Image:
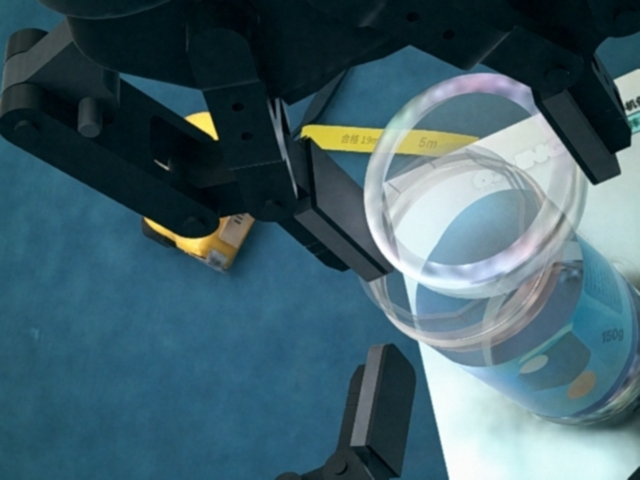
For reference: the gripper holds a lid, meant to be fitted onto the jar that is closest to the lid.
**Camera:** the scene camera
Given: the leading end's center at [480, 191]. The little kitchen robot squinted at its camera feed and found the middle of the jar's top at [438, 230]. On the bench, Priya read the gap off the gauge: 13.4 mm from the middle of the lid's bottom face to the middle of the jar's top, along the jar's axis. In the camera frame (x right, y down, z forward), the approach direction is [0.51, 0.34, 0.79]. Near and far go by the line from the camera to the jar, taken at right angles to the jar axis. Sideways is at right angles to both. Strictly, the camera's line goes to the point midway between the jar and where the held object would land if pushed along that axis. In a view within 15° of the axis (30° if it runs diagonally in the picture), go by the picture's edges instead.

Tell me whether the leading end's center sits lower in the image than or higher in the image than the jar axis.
higher
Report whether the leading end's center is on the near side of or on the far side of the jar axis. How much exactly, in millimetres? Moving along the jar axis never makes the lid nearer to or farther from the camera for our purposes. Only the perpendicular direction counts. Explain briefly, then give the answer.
Leading end at [480, 191], jar at [438, 230]
Gap along the axis ≈ 13.4 mm
Pushed straight on, it lands at [501, 210]
Its miss has a component of 33.5 px to the near side
Scale that way ≈ 3.2 px/mm
Offset = 33.5 / 3.2 = 10.5 mm
Answer: 10.5 mm to the near side
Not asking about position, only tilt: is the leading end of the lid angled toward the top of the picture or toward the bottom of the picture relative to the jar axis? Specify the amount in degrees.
2° up
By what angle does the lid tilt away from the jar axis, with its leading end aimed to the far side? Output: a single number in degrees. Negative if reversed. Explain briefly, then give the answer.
If it were straight, the lid would be seen about 33° from end-on
It's seen about 28° from end-on
Its back end leans 33 - 28 = 5° to the near side, so its leading end points to the far side
Answer: +5
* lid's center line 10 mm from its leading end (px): [465, 179]
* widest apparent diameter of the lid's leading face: 222 px
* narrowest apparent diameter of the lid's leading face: 194 px
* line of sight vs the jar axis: 34°
